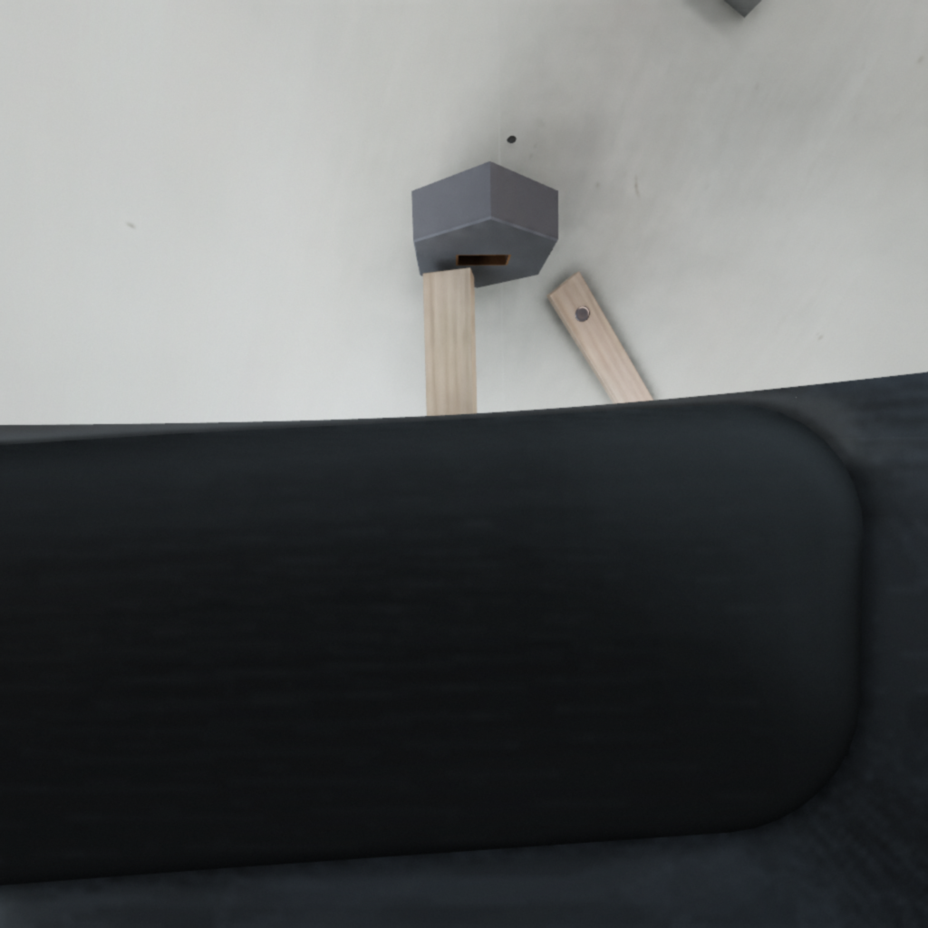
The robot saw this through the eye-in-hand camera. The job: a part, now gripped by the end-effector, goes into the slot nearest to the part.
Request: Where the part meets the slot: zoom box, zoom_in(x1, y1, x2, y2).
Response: zoom_in(310, 170, 590, 450)
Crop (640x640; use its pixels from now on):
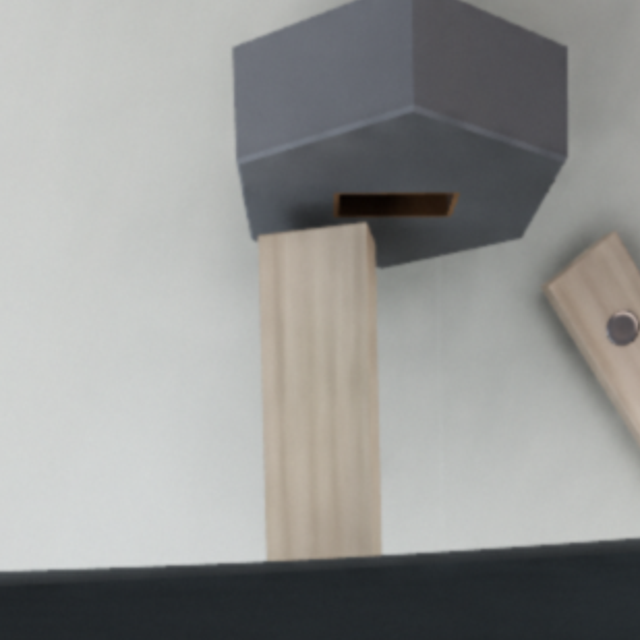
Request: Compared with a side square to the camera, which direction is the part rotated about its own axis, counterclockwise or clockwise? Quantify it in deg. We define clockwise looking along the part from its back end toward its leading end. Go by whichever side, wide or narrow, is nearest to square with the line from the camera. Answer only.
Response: counterclockwise, 13°
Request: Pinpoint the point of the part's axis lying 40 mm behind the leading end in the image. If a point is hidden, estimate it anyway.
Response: (324, 497)
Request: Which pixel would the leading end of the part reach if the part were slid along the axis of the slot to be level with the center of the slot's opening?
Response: (315, 195)
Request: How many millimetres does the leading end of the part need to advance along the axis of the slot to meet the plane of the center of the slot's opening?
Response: 6.3 mm
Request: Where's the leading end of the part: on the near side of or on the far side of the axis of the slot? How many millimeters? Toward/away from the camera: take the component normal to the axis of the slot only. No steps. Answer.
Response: near side, 4.3 mm
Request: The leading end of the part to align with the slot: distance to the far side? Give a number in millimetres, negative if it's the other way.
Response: +4.3
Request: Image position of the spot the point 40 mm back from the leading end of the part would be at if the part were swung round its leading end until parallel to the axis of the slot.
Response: (323, 499)
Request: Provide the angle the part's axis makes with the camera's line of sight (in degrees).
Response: 66°
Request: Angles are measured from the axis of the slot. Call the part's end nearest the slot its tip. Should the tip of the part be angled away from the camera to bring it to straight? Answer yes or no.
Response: no
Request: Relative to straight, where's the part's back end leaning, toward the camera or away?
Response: It's leaning toward the camera.
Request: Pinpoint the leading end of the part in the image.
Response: (317, 237)
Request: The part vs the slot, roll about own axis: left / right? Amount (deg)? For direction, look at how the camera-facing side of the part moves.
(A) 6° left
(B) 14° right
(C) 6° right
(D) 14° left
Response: D
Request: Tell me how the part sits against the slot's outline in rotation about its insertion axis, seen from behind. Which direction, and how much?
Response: Counterclockwise, 14 degrees
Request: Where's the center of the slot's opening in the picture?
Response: (394, 205)
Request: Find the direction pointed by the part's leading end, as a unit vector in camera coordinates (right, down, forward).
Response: [-0.03, -1.00, -0.03]
